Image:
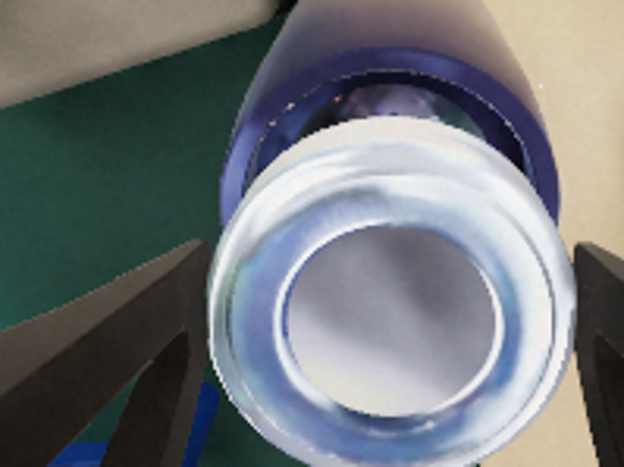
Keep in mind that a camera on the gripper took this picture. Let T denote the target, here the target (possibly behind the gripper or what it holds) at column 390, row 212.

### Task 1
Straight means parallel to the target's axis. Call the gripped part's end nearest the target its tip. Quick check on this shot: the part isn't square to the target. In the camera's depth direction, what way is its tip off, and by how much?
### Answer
Away from the camera, 6°
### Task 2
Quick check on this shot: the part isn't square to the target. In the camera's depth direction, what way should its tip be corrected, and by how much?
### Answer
Toward the camera, 6°
